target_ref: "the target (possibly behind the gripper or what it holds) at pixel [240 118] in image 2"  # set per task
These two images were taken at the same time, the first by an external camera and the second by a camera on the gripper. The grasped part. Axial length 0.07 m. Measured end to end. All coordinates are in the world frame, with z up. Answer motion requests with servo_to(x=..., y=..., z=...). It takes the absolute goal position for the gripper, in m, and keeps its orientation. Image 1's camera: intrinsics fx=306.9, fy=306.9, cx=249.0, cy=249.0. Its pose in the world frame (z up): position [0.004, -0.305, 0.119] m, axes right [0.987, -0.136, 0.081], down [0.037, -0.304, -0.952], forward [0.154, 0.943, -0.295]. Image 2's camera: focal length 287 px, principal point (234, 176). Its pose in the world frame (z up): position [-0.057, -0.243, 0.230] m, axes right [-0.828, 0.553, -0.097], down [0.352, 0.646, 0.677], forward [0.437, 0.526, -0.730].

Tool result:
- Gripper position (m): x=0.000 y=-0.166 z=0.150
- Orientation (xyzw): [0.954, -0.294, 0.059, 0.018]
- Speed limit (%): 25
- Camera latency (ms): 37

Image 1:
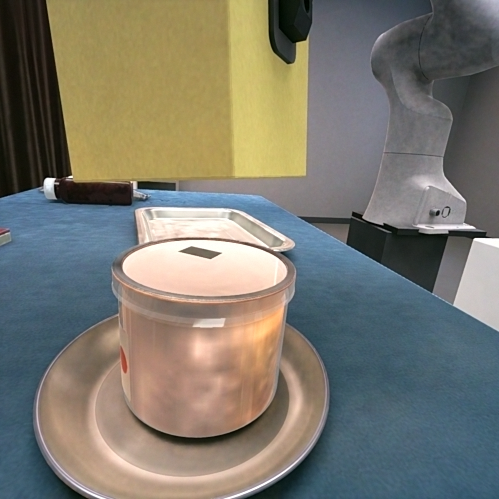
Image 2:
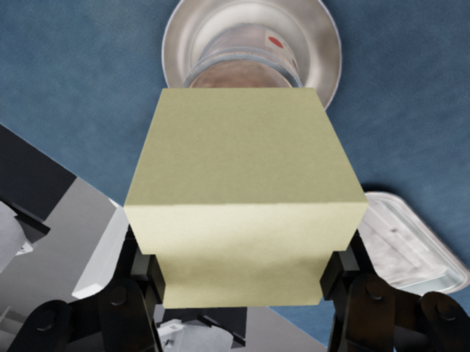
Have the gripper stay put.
servo_to(x=0.000, y=-0.166, z=0.150)
